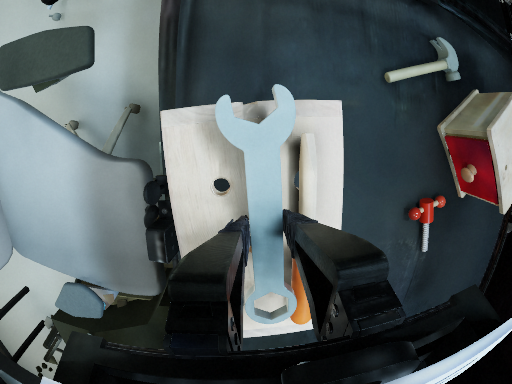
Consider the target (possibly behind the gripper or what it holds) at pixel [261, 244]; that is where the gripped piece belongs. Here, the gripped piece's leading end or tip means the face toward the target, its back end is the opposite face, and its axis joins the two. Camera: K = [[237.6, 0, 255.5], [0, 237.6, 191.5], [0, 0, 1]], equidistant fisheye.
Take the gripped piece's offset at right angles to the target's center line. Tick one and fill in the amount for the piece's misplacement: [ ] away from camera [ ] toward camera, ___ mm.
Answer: Toward camera, 25.7 mm
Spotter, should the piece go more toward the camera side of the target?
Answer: No
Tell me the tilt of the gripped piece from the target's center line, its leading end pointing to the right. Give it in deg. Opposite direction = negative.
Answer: 1.5
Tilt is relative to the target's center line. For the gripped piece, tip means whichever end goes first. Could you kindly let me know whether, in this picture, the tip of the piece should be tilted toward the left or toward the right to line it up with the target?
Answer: The tip should be tilted toward the left.
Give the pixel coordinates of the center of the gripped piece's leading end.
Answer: x=266, y=222
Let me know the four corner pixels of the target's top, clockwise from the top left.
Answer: x=159, y=110, x=342, y=99, x=330, y=325, x=202, y=339
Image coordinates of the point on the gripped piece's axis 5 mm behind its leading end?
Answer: x=267, y=225
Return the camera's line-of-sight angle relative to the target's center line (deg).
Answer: 27.6°
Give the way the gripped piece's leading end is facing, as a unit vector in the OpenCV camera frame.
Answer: [-0.05, -0.25, 0.97]
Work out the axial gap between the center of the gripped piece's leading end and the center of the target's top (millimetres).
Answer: 20.9 mm
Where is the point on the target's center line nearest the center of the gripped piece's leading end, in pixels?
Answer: x=264, y=258
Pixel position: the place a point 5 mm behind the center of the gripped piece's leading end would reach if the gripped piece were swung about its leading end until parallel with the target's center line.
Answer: x=267, y=225
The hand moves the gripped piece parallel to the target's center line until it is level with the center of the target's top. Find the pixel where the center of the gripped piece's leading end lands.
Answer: x=263, y=211
